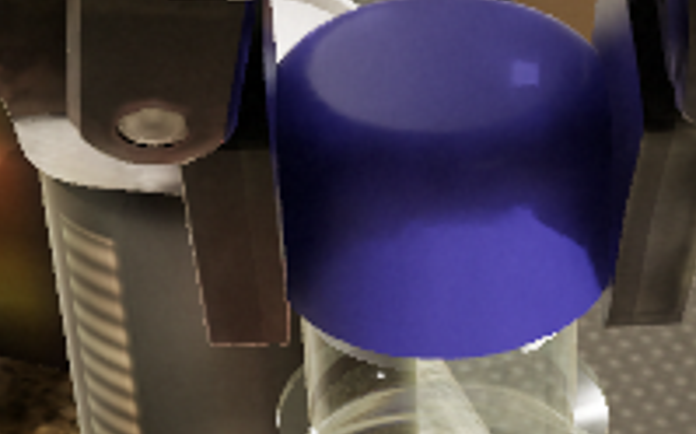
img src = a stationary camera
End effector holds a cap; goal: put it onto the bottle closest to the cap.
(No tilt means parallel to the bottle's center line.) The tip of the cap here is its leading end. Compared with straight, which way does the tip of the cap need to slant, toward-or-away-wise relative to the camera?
Toward the camera
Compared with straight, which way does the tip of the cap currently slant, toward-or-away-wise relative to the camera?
Away from the camera
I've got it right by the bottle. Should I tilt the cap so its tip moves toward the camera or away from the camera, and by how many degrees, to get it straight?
Tip toward the camera, 4°
